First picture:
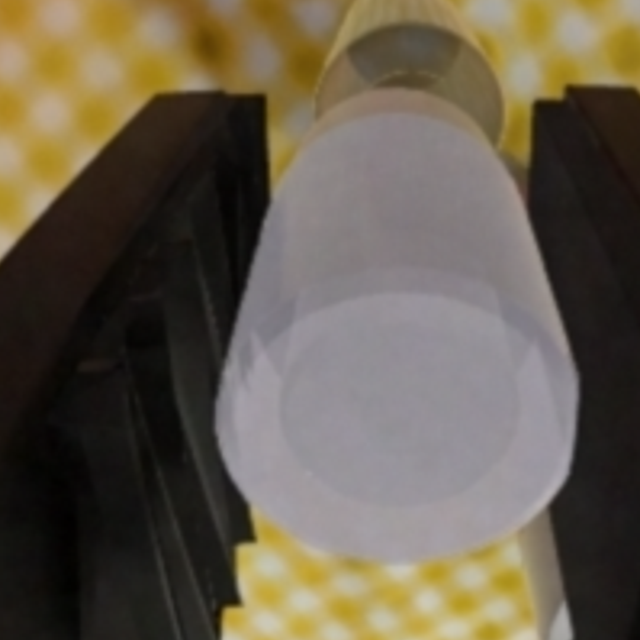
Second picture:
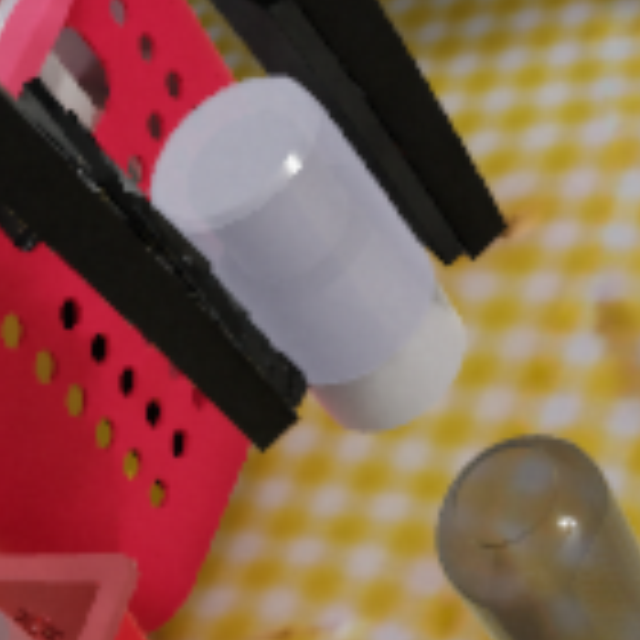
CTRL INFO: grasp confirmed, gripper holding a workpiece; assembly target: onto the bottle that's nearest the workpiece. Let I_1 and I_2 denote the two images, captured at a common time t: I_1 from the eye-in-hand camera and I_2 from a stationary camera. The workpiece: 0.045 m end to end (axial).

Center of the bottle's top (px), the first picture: (411, 132)
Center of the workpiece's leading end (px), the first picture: (395, 190)
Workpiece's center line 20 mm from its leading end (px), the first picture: (396, 272)
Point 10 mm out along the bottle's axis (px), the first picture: (412, 151)
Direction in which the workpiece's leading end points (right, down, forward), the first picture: [-0.02, -0.47, 0.88]
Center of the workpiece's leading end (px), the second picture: (390, 361)
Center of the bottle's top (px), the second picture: (502, 491)
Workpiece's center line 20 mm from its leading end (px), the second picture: (326, 272)
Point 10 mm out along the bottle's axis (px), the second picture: (479, 455)
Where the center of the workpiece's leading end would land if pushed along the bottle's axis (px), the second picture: (482, 492)
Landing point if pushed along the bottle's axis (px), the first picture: (394, 115)
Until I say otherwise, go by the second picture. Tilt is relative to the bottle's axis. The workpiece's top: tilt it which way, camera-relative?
Away from the camera.
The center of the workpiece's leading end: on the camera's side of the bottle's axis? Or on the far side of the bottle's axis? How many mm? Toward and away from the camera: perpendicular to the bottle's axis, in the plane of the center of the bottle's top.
2 mm to the far side
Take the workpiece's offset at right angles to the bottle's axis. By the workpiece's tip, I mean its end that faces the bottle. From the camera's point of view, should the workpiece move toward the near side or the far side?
Toward the near side.
